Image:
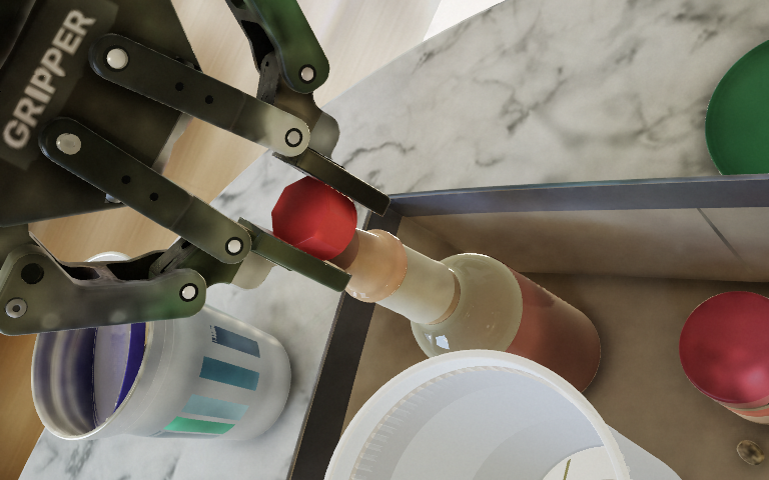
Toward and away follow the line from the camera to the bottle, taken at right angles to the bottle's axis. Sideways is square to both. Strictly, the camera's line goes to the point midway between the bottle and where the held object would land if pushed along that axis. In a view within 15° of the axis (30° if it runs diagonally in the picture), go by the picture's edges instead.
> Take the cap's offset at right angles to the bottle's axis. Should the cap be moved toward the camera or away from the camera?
away from the camera
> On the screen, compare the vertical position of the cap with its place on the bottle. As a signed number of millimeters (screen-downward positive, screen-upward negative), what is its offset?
-5 mm
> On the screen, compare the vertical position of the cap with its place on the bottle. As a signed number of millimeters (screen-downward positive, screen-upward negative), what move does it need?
+5 mm
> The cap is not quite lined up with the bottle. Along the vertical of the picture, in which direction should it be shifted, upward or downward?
Downward
